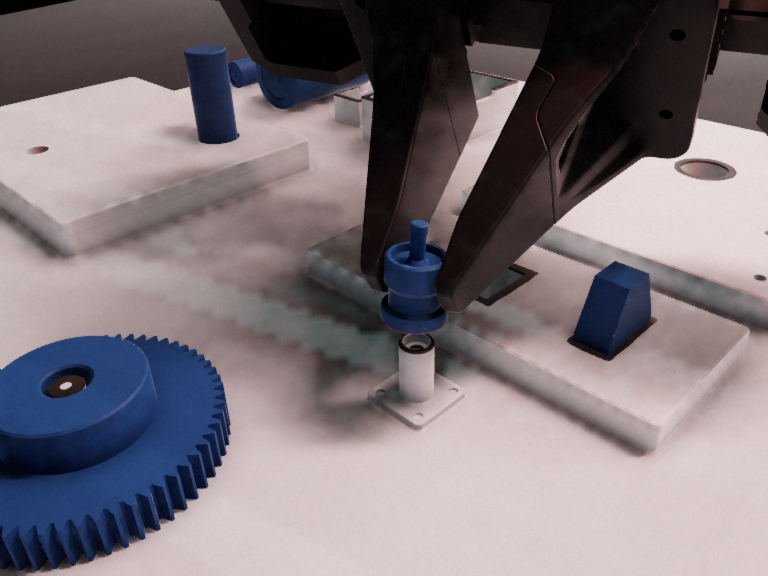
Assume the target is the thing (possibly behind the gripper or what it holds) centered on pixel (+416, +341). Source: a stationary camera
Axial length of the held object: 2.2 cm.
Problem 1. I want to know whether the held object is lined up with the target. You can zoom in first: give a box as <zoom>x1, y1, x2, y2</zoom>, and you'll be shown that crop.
<zoom>320, 190, 590, 460</zoom>
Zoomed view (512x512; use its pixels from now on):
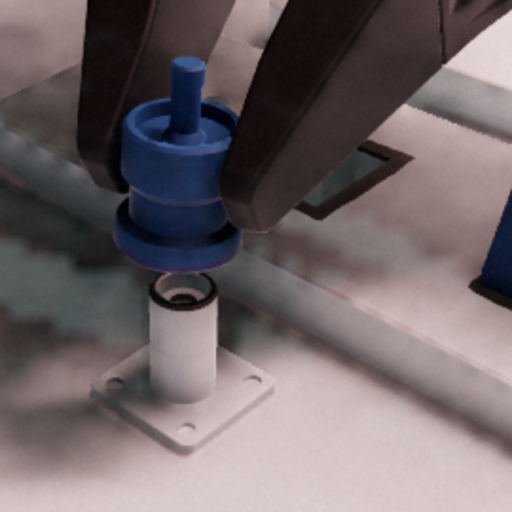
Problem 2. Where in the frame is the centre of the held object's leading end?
(177,241)
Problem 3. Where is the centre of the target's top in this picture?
(183,286)
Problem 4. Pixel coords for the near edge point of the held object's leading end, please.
(177,276)
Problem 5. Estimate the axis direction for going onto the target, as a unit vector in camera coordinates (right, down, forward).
[0.03, 0.85, 0.53]
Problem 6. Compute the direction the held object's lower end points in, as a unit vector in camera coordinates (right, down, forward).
[-0.03, 0.87, 0.49]
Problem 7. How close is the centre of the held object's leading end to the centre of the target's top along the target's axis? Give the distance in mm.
11 mm
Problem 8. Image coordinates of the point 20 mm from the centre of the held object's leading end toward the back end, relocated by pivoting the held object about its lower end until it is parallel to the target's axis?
(176,82)
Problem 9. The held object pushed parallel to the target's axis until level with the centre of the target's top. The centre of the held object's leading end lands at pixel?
(177,322)
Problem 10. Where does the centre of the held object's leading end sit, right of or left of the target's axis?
Left
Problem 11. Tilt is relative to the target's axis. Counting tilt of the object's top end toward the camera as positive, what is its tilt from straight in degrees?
-3°
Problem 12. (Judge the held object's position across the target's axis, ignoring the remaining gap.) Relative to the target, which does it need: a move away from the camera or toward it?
away
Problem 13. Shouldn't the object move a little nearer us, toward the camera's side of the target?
No
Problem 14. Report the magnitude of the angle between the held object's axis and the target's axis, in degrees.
4 degrees
